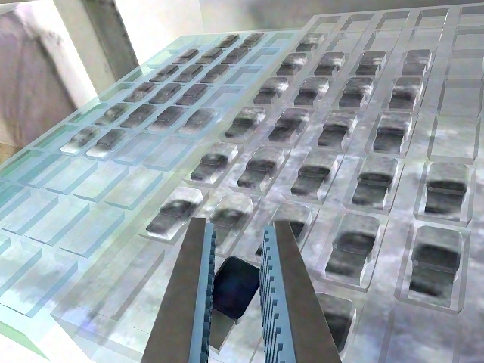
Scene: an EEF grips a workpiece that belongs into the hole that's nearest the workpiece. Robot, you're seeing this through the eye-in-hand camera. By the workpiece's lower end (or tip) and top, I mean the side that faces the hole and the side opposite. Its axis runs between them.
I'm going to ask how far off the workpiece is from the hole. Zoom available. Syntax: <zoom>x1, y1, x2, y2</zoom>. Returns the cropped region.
<zoom>120, 133, 350, 363</zoom>
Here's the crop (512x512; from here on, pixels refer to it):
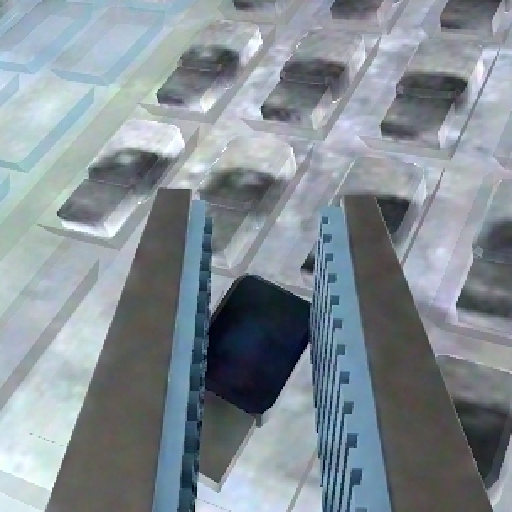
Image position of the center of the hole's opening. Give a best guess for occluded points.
[269, 400]
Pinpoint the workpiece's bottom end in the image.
[234, 385]
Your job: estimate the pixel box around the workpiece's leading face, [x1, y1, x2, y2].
[152, 293, 315, 495]
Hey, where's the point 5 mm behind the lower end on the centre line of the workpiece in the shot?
[235, 372]
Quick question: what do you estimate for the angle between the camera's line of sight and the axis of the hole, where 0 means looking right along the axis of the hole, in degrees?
36
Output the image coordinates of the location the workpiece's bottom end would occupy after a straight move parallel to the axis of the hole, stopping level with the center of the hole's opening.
[243, 406]
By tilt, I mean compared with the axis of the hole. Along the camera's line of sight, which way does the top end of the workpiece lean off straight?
Toward the camera
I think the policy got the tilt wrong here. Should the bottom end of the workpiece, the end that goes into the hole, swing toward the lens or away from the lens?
toward
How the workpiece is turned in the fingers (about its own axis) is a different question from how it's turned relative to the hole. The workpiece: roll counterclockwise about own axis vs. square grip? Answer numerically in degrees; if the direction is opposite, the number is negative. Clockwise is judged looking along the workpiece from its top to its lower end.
-29
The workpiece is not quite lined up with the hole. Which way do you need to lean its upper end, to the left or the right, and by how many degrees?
To the left, 9°
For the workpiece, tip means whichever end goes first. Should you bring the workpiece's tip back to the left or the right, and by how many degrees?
The right, 9°
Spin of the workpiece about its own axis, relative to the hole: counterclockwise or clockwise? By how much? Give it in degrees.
4 degrees clockwise
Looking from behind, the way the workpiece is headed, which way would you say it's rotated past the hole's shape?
Clockwise.
